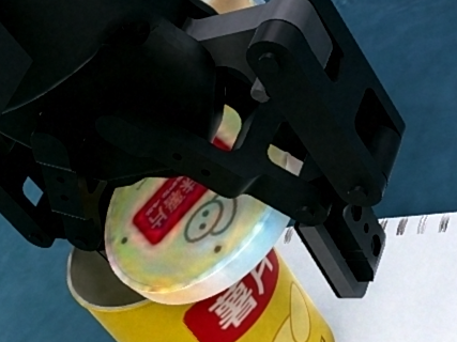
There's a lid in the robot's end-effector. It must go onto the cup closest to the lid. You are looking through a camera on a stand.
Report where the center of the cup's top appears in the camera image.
(146, 232)
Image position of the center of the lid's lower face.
(206, 203)
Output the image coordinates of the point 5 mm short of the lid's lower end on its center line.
(196, 196)
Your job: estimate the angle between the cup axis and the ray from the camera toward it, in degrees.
55
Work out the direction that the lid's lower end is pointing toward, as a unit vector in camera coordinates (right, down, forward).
[0.68, 0.42, 0.60]
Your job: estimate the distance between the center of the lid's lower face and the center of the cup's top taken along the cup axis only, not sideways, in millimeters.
11
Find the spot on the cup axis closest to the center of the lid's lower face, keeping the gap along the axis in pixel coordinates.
(130, 212)
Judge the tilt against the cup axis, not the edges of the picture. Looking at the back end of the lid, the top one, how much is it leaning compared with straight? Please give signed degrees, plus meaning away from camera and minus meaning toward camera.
-5°
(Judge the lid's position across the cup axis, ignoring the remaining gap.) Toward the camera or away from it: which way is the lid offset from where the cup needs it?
Toward
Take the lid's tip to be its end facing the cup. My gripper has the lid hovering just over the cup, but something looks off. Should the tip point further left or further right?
Further left.
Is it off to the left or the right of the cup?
right
